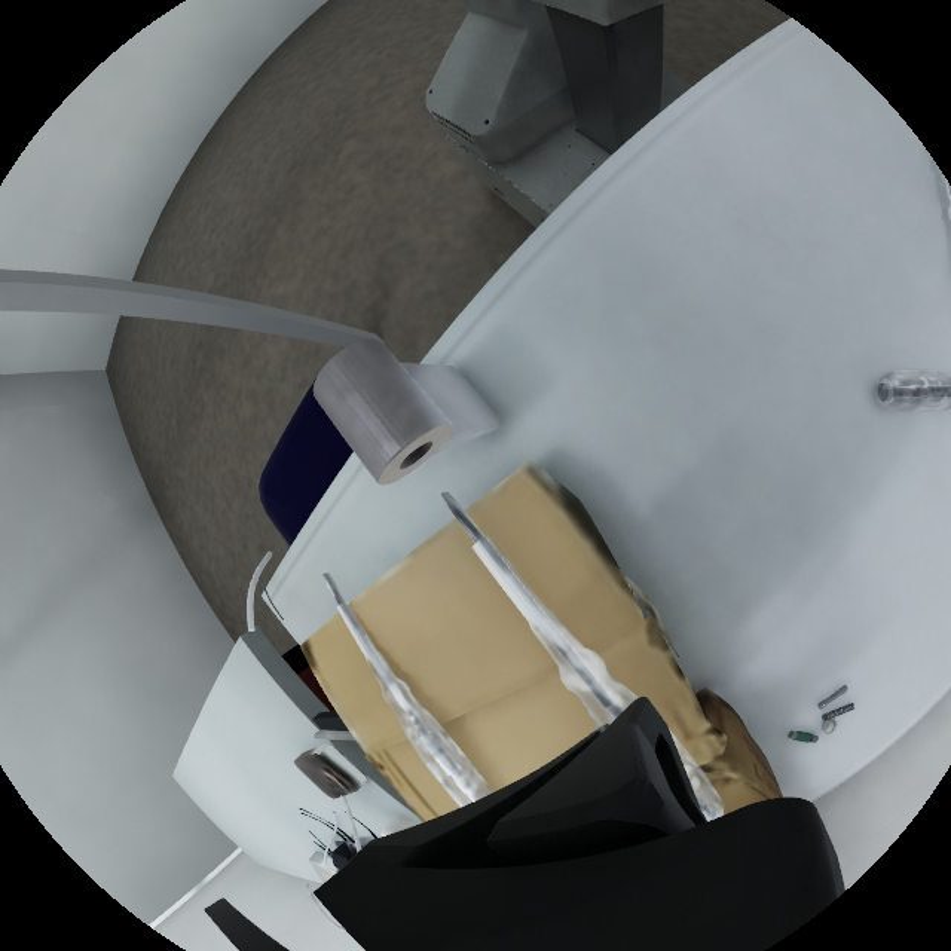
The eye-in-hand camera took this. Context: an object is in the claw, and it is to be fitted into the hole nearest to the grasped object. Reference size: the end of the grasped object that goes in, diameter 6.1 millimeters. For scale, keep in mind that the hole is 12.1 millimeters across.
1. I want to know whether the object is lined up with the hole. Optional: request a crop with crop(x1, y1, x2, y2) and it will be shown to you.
crop(330, 380, 530, 580)
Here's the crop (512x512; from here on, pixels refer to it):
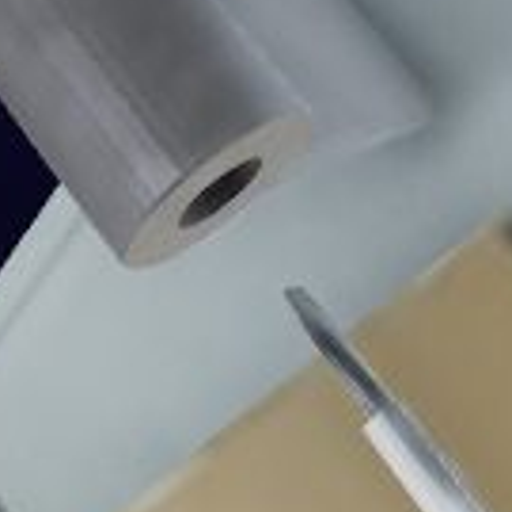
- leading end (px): (292, 289)
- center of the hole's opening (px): (220, 193)
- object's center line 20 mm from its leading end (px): (402, 435)
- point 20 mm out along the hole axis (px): (333, 332)
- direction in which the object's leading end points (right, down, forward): [-0.60, -0.77, 0.23]
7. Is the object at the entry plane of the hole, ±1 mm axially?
no
